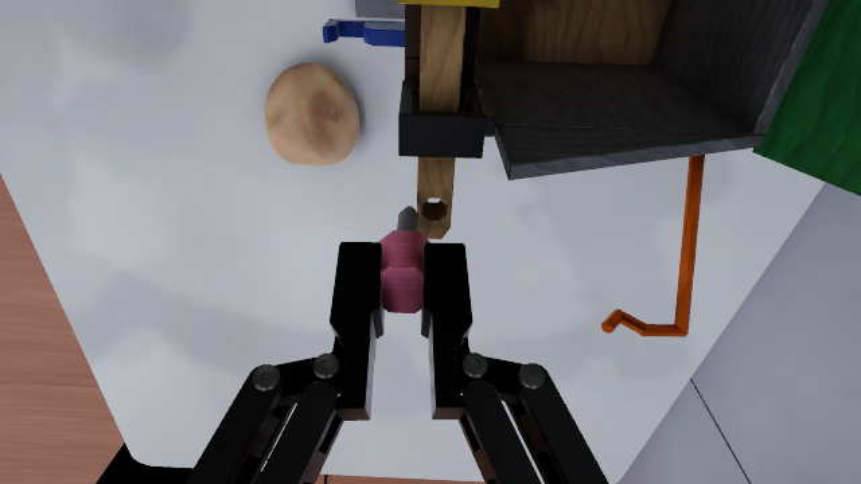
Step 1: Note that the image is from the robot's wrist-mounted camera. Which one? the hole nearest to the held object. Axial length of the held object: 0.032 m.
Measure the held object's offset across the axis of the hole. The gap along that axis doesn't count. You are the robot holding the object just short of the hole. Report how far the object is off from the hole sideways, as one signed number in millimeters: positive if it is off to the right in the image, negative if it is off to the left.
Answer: -6.4 mm
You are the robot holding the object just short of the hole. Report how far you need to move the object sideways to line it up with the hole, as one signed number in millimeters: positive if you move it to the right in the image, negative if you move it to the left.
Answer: +6.4 mm
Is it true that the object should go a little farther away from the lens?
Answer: Yes
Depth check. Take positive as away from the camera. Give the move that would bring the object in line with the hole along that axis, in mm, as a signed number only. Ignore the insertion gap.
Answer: +0.7
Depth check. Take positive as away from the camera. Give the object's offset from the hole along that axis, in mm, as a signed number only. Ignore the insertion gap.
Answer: -0.7
